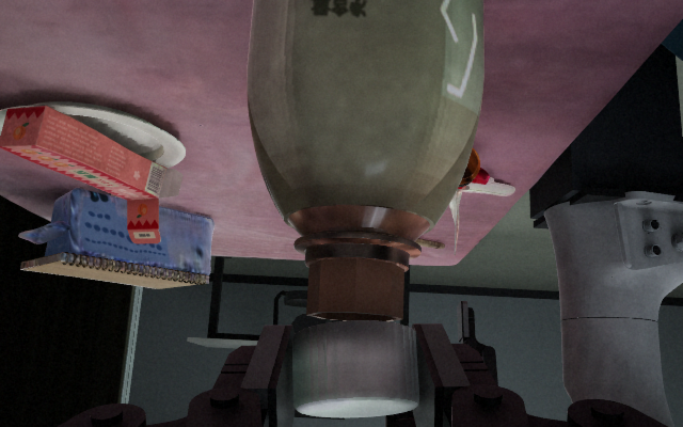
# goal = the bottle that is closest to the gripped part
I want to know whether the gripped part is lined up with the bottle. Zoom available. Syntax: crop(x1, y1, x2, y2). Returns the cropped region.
crop(270, 240, 450, 420)
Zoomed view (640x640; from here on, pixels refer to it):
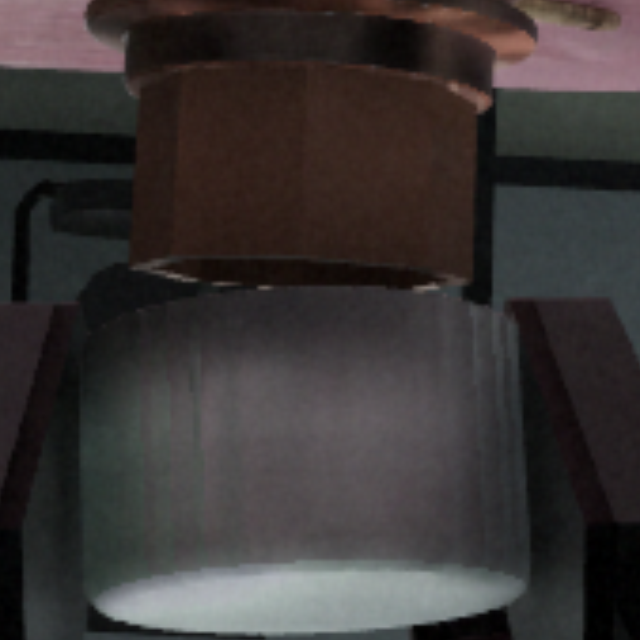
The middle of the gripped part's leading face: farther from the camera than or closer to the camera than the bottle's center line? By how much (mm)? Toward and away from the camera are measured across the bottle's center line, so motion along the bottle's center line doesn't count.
Hard to tell from this view: somewhere between 12 mm closer and 0 mm. A closer look or another angle would help.
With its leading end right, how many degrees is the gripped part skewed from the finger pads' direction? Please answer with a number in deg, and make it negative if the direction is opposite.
-1.4
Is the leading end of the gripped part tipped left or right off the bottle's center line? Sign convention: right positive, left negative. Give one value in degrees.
-4.8
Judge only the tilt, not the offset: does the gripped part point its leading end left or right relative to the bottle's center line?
Left
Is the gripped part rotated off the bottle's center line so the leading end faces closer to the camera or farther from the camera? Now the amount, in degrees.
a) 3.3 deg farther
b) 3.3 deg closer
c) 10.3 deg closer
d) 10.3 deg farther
d
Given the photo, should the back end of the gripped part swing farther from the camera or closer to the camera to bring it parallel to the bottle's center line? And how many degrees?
Farther, 10.3 deg
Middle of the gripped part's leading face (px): (299, 344)
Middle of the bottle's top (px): (300, 275)
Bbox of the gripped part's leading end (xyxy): [80, 284, 519, 396]
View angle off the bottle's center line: 84.4 deg
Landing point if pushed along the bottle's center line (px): (303, 265)
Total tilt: 11.4 deg
